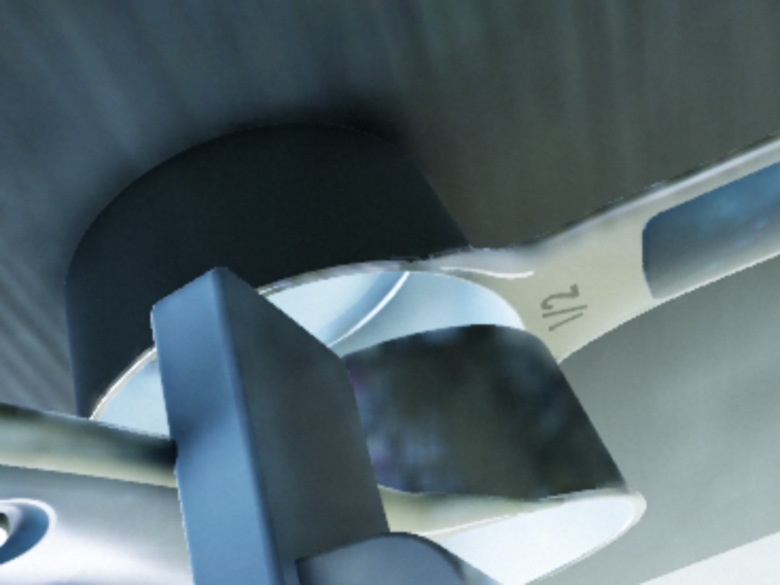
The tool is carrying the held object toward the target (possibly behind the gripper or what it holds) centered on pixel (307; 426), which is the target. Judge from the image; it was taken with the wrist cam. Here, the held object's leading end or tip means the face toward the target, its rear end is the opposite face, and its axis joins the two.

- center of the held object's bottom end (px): (359, 418)
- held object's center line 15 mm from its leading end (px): (398, 516)
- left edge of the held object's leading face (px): (183, 485)
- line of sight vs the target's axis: 60°
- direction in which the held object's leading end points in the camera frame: [-0.30, -0.88, 0.37]
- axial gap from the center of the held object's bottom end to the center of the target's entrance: 10.0 mm
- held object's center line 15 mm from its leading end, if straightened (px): (395, 509)
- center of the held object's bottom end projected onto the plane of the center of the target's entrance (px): (337, 362)
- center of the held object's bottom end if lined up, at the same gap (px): (327, 479)

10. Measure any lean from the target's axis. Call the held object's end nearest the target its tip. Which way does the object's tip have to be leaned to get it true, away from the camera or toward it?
Away

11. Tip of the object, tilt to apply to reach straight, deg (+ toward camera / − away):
-11°

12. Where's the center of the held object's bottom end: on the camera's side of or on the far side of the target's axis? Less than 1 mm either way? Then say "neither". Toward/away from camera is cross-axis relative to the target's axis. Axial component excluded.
camera's side

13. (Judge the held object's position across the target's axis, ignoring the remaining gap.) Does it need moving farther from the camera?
Yes.
